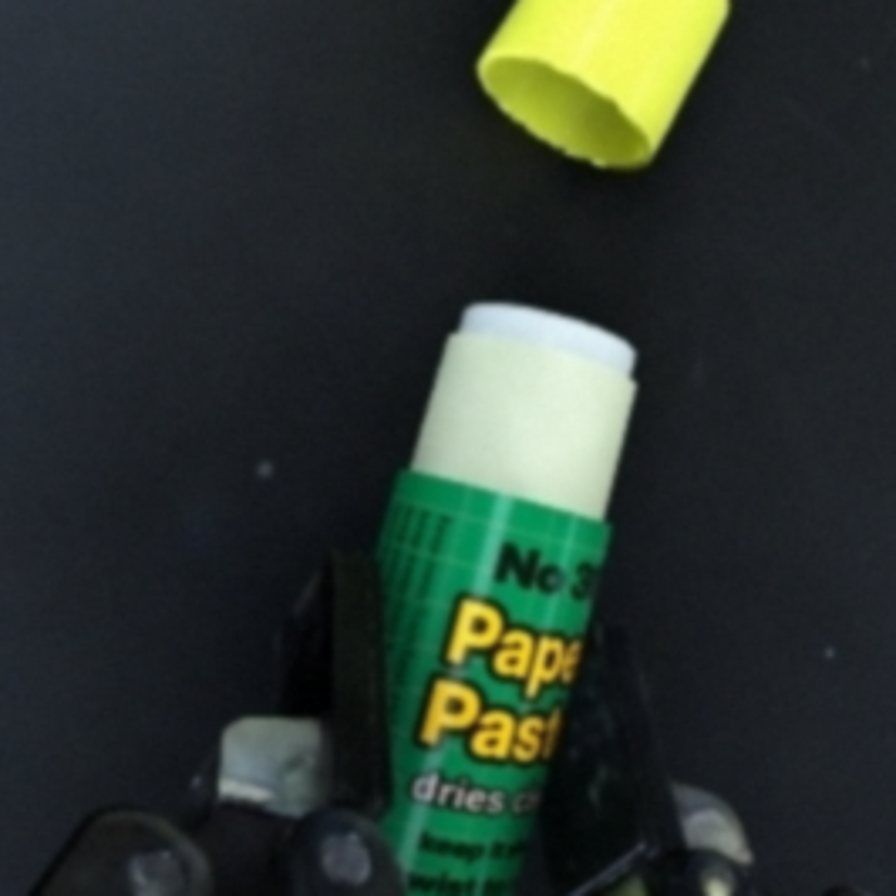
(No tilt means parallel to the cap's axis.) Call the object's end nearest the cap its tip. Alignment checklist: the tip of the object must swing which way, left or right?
right
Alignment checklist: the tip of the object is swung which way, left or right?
left
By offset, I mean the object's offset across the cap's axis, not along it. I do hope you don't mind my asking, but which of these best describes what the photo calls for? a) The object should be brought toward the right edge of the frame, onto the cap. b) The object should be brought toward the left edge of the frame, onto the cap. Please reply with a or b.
b
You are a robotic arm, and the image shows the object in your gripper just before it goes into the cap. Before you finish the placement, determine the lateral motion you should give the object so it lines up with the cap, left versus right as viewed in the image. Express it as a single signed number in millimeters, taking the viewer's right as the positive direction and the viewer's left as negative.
-14 mm
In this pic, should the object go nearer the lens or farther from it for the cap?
Farther
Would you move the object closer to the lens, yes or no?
No
